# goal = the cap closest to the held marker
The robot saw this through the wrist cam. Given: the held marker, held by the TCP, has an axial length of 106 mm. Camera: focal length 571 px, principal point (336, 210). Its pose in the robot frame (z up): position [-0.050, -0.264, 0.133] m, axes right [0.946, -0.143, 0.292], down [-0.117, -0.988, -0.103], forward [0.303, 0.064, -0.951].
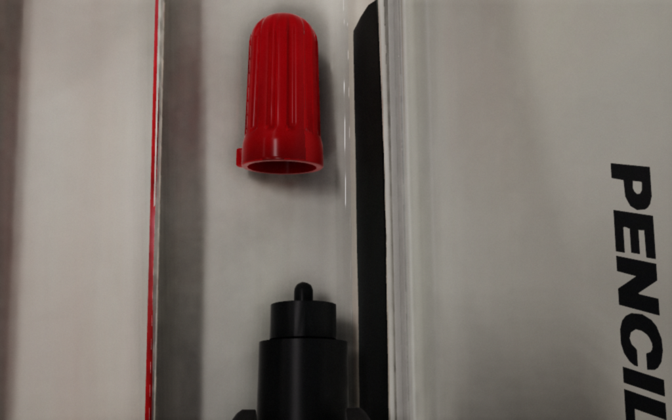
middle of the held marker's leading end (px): (303, 281)
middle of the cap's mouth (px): (282, 167)
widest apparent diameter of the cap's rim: 69 px
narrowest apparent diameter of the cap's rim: 12 px
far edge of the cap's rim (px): (282, 173)
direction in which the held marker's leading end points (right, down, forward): [-0.01, -0.95, 0.31]
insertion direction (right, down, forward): [0.00, -0.99, 0.11]
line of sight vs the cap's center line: 80°
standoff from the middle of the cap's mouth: 25 mm
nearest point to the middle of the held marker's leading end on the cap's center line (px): (281, 281)
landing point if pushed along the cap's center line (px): (304, 165)
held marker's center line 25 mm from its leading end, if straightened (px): (303, 403)

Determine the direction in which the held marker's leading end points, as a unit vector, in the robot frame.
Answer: [0.20, 0.96, -0.20]

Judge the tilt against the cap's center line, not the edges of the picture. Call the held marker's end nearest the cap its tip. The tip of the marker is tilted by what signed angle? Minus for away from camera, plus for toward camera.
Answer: -12°

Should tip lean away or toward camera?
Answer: toward

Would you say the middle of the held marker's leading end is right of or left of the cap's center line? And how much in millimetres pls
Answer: right, 5 mm

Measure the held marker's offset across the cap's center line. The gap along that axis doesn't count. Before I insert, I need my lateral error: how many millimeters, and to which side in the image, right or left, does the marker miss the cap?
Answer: 5 mm, right

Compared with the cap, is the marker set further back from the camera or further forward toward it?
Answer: Further forward

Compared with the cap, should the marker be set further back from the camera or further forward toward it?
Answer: Further back

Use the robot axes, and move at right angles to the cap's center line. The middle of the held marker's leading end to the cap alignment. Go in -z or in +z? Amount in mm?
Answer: -z, 3 mm

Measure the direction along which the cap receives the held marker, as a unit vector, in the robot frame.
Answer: [0.15, 0.99, 0.00]
